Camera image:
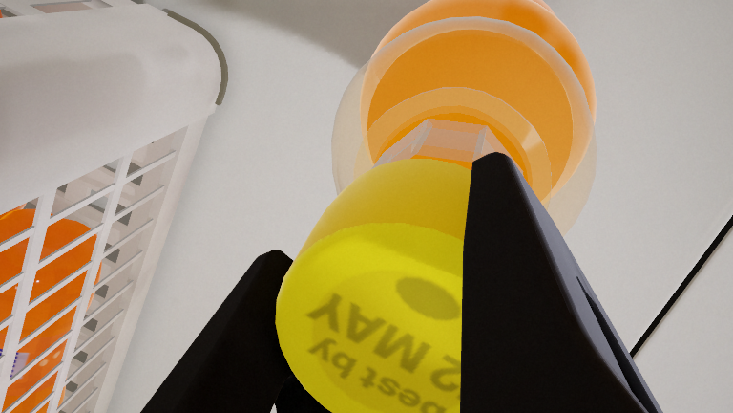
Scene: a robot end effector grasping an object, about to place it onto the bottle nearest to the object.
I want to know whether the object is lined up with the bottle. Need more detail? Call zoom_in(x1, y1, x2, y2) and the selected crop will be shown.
zoom_in(230, 10, 610, 390)
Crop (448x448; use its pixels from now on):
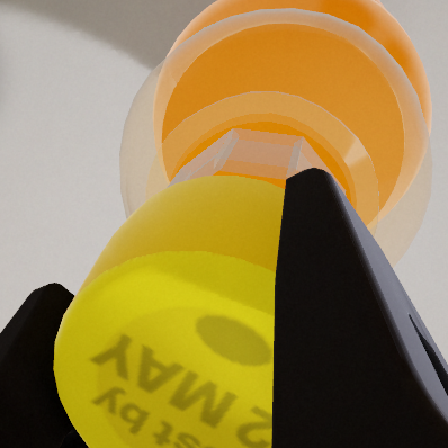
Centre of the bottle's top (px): (243, 254)
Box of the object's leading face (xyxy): [109, 174, 360, 397]
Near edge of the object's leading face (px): (266, 180)
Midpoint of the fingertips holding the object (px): (197, 266)
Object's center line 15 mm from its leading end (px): (205, 372)
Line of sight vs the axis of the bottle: 22.8°

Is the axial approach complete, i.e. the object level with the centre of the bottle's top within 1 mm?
No
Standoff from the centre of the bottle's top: 4.9 mm
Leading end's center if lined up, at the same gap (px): (238, 271)
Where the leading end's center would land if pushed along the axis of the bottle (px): (235, 276)

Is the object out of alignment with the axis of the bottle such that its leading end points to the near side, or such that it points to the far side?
Near side

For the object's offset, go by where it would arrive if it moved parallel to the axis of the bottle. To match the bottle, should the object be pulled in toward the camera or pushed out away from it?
Pulled in

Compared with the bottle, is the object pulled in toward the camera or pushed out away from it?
Pushed out

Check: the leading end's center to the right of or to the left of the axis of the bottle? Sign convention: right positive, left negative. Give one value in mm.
-0.1
